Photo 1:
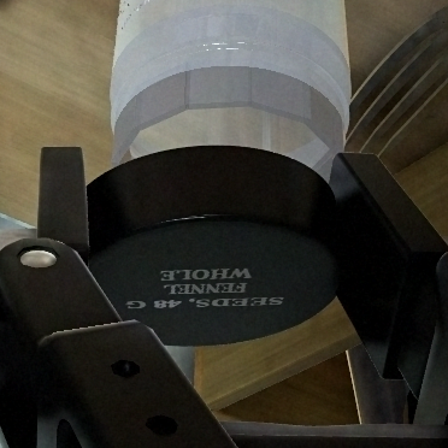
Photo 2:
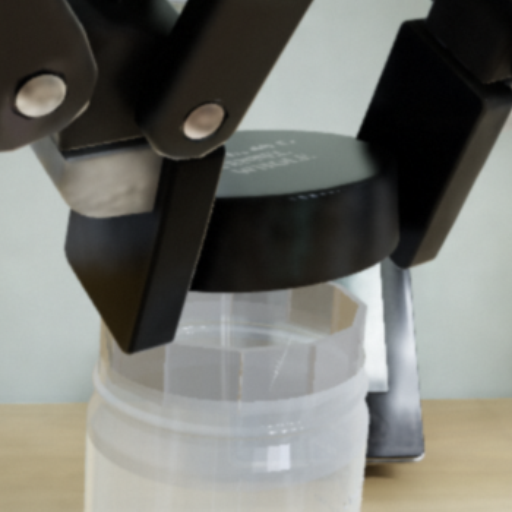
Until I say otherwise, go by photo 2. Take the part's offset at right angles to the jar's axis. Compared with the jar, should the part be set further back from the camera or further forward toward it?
Further forward
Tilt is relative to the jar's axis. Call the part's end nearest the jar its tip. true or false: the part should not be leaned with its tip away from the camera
true
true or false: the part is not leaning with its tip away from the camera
false
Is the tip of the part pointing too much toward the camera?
No
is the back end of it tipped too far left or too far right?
left
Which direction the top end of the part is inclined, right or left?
It is inclined to the left.
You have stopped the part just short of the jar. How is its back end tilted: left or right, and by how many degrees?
Left, 6°
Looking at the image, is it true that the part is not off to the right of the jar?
No
